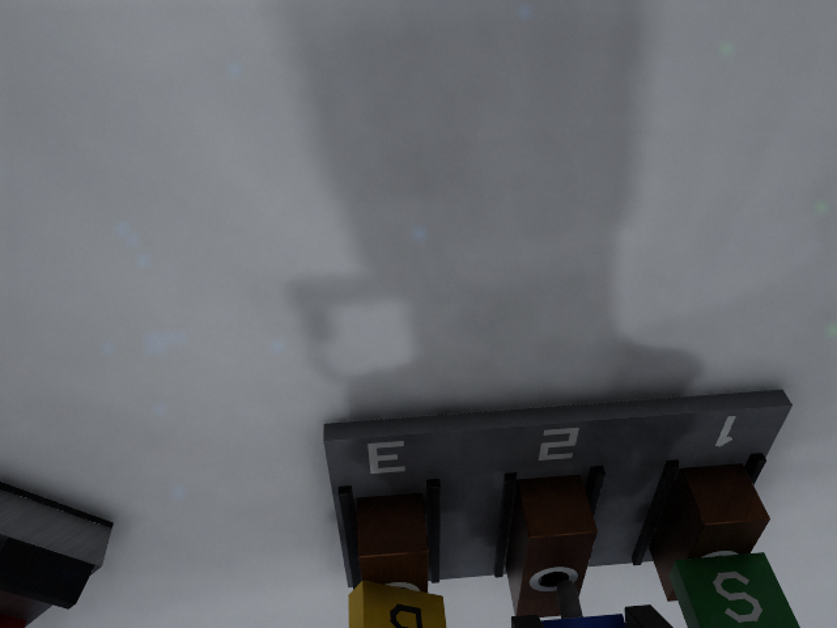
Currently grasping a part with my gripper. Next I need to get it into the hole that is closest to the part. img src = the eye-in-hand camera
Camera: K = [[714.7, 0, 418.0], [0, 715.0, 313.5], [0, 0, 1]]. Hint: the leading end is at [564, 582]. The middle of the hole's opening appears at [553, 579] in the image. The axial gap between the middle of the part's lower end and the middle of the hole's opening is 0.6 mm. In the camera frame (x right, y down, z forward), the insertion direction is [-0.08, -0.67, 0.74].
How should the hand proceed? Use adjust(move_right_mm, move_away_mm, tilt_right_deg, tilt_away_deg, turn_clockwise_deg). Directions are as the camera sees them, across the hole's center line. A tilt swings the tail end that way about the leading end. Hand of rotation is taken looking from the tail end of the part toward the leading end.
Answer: adjust(-2.8, -1.8, 2, -8, 0)
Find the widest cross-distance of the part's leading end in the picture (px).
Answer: 18
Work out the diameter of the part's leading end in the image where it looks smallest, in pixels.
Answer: 6
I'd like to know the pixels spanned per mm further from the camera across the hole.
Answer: 1.7
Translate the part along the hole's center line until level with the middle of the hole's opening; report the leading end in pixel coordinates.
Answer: [564, 580]
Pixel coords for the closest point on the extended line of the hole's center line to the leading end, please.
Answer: [554, 581]
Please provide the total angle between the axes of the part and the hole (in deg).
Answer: 8
